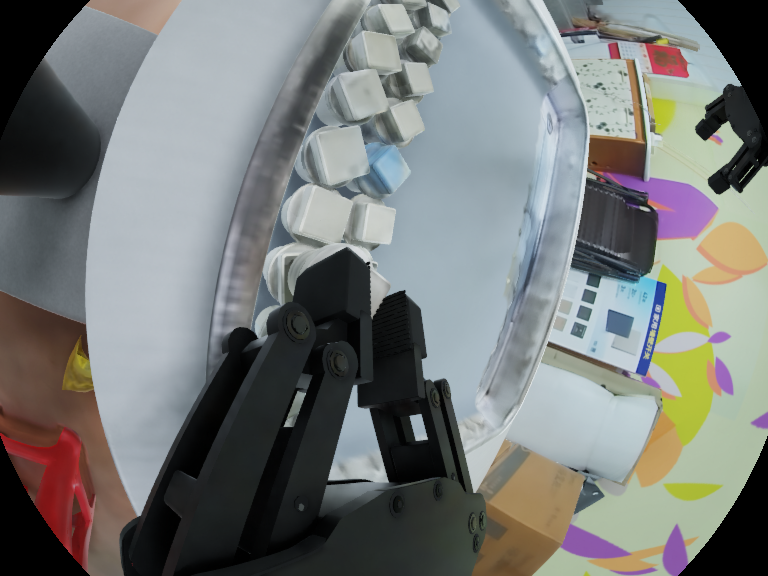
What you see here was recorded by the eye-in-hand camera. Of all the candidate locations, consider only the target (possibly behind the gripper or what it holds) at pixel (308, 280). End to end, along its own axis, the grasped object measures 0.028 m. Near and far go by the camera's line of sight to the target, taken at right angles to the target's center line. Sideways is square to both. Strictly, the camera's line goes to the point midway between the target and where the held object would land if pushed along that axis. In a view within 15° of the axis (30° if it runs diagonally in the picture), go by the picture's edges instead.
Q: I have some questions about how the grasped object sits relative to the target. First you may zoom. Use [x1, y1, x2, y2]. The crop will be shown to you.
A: [200, 190, 350, 340]
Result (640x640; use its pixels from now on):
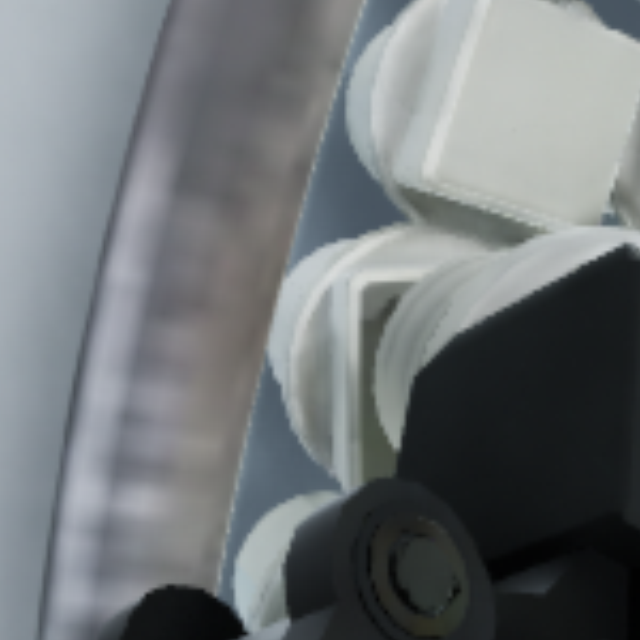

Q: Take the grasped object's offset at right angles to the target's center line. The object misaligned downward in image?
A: No

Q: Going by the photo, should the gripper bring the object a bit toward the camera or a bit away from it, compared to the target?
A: A bit away from the camera, 2.5 mm.

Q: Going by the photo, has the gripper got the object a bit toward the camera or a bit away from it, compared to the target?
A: A bit toward the camera, 2.5 mm.
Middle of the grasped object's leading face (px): [478, 367]
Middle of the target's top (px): [463, 387]
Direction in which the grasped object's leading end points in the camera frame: [-0.66, -0.24, 0.71]
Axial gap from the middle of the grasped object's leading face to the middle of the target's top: 5.0 mm
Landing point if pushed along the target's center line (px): [451, 355]
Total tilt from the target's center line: 0°
